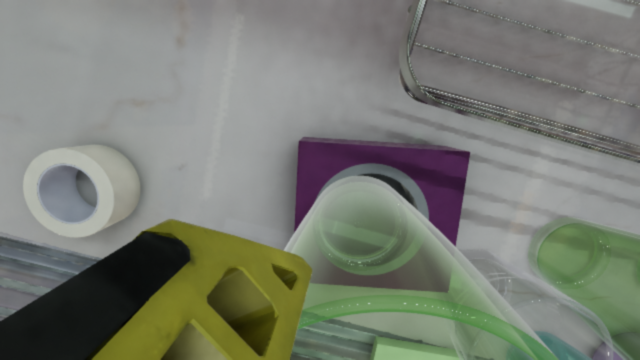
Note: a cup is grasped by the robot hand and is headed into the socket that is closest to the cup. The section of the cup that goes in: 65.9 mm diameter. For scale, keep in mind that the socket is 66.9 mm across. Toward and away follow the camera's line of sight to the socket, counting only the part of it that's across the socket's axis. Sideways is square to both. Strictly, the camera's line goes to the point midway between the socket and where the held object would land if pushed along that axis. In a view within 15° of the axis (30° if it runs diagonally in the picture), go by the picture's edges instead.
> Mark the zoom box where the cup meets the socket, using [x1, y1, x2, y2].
[210, 40, 530, 360]
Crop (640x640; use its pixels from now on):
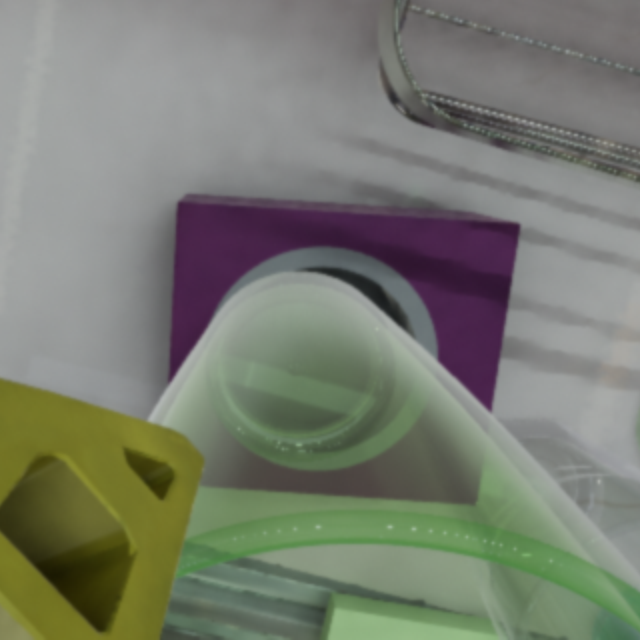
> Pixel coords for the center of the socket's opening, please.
[319, 362]
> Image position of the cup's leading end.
[297, 361]
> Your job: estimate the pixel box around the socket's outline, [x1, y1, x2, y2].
[222, 267, 417, 452]
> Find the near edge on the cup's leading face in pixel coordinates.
[265, 275]
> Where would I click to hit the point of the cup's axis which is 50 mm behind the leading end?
[306, 439]
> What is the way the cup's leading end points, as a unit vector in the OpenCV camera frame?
[0.08, -0.25, 0.96]
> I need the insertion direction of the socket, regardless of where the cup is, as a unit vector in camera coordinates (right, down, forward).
[0.02, -0.19, 0.98]
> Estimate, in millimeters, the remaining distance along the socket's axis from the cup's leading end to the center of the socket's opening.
15 mm
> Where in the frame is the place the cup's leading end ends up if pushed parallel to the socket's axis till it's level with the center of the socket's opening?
[293, 347]
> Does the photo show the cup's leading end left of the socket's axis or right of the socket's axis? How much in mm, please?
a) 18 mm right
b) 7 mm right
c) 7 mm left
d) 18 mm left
c
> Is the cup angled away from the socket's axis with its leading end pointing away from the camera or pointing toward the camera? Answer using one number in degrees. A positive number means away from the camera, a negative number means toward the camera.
-2
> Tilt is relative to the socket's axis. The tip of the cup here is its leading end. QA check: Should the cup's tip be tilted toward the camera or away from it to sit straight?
The tip should be tilted 2° away from the camera.
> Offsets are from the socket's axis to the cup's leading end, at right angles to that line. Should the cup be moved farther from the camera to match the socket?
Yes
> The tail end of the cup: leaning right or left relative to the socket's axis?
Left
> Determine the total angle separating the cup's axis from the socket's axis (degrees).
5°
